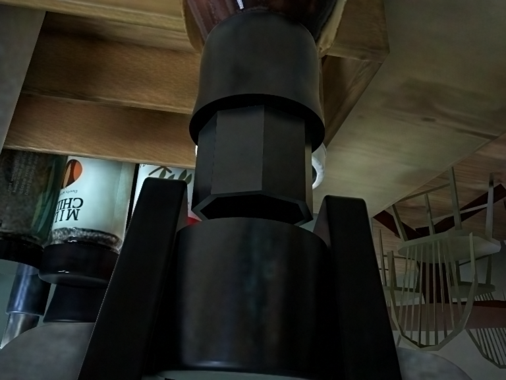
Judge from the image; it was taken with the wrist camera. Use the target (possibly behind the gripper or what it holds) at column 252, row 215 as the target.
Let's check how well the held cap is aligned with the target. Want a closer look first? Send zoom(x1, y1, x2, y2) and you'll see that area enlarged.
zoom(130, 120, 390, 380)
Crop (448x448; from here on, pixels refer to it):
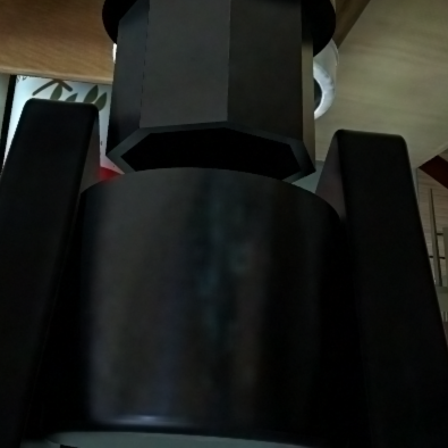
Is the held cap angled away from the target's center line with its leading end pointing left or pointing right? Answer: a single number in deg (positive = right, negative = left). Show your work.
Leading end at (206,223)
10 mm back along its center line: (199,327)
If it were straight, that would be at (202,328)
The difference has a component of 2.2 px left
At about 10.89 px/mm, that's 2.2 / 10.89 = 0.2 mm
Its back end leans asin(0.2 / 10) = 1° that way, so its leading end points right
Answer: 1
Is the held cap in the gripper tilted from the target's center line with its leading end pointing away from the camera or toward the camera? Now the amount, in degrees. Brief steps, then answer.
If it were straight, the held cap would be seen about 74° from end-on
It's seen about 70° from end-on
Its back end leans 74 - 70 = 4° toward the camera, so its leading end points away from the camera
Answer: Away, 4°
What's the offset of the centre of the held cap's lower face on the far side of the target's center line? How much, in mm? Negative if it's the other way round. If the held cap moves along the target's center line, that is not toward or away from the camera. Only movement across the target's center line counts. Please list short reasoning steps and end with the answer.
Leading end at (206,223), target at (211,163)
Gap along the axis ≈ 6.5 mm
Pushed straight on, it lands at (209,161)
Its miss has a component of 2.0 px toward the camera
Scale that way ≈ 3.51 px/mm
Offset = 2.0 / 3.51 = 0.6 mm
Answer: -0.6
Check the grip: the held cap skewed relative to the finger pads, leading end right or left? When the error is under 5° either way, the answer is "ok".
ok
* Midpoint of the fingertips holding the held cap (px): (207,175)
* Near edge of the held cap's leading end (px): (208,167)
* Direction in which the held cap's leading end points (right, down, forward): [0.06, -0.88, 0.47]
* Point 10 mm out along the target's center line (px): (207,260)
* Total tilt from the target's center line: 4°
